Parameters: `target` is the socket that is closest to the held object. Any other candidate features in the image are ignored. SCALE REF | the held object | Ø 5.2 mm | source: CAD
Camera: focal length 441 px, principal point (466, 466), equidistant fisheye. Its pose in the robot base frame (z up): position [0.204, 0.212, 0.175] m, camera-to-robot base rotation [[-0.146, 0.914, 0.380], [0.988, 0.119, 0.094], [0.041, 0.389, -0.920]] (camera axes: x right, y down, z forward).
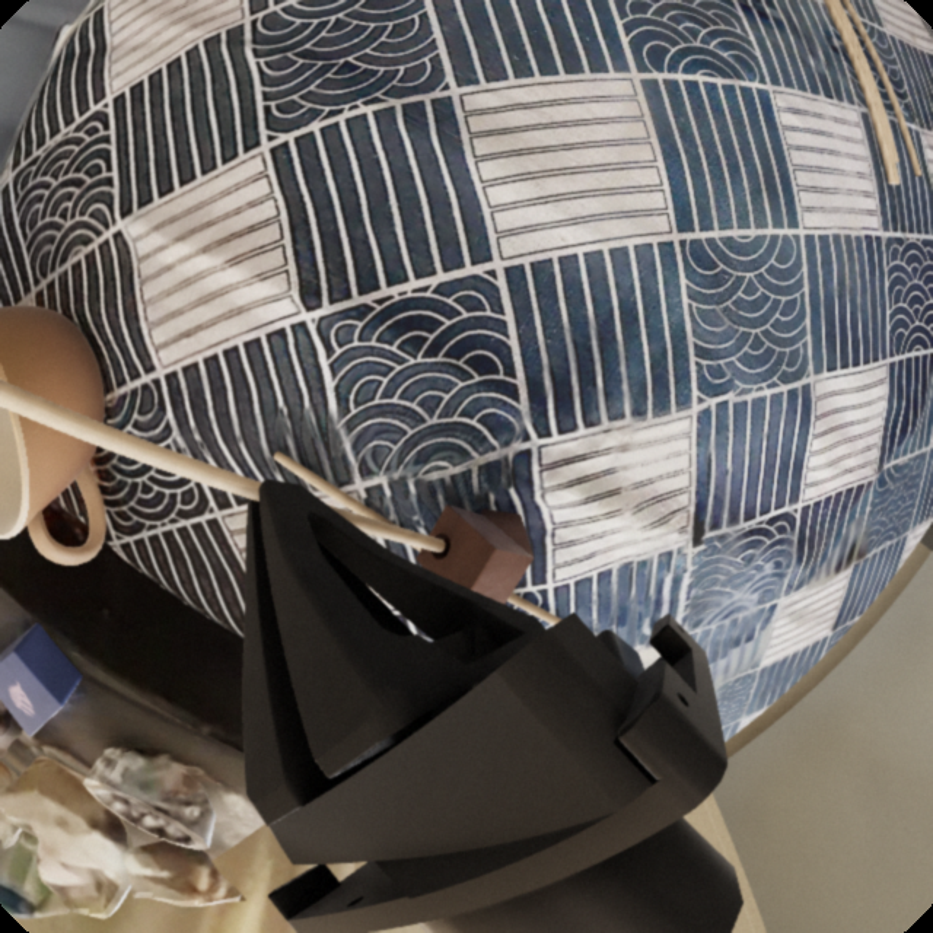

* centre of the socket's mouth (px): (440, 546)
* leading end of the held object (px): (440, 546)
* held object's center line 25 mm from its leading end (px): (395, 533)
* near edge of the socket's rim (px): (449, 548)
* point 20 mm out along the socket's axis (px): (401, 536)
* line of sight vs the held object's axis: 41°
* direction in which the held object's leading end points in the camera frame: [0.58, 0.31, 0.75]
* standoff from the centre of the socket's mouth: 2.4 mm
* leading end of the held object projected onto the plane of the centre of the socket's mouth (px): (445, 547)
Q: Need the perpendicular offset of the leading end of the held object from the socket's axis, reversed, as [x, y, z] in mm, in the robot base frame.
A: [1.1, -1.8, -1.9]
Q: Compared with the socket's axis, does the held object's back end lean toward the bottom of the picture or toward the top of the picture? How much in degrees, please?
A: 1° up
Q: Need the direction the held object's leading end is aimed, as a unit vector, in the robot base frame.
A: [0.48, 0.68, -0.55]
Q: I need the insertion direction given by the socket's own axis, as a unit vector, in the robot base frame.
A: [0.42, 0.77, -0.48]
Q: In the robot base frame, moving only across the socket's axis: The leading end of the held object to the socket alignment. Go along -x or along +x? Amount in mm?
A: 1.1 mm +x
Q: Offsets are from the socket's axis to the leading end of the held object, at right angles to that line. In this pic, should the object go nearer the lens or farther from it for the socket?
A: Farther
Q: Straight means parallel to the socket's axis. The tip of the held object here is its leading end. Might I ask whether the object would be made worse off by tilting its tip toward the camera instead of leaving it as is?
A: No
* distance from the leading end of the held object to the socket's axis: 2.9 mm
